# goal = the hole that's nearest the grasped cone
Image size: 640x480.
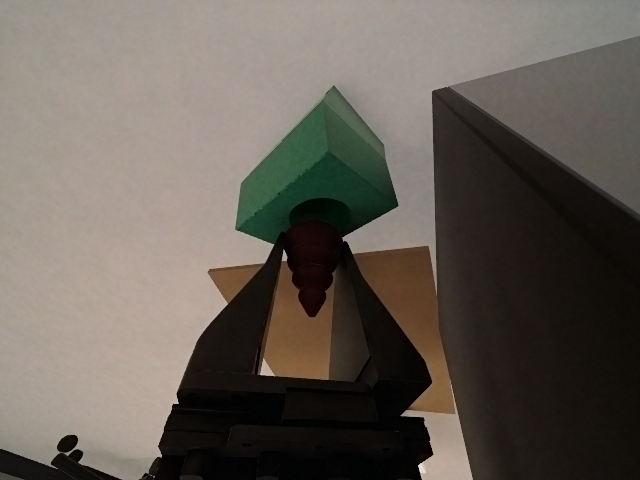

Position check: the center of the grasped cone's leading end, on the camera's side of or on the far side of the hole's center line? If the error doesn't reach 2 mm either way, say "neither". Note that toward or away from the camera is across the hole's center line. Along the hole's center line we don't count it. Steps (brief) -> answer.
Leading end at (313, 236), hole at (320, 218)
Gap along the axis ≈ 4.4 mm
Pushed straight in, it lands at (312, 230)
Its miss has a component of 10.6 px away from the camera
Scale that way ≈ 0.98 px/mm
Offset = 10.6 / 0.98 = 10.8 mm
So: far side

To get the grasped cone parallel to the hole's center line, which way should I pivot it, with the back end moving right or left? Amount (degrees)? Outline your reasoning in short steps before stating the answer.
Leading end at (313, 236)
50 mm back along its center line: (312, 312)
If it were straight, that would be at (318, 321)
The difference has a component of 5.0 px left
At about 2.1 px/mm, that's 5.0 / 2.1 = 2.4 mm
Its back end leans asin(2.4 / 50) = 3° that way, so its leading end points right
So: 3 deg right

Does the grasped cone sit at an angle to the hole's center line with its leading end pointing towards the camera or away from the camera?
away
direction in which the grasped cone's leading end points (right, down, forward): [-0.01, -0.72, 0.70]
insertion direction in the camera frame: [-0.07, -0.85, 0.52]
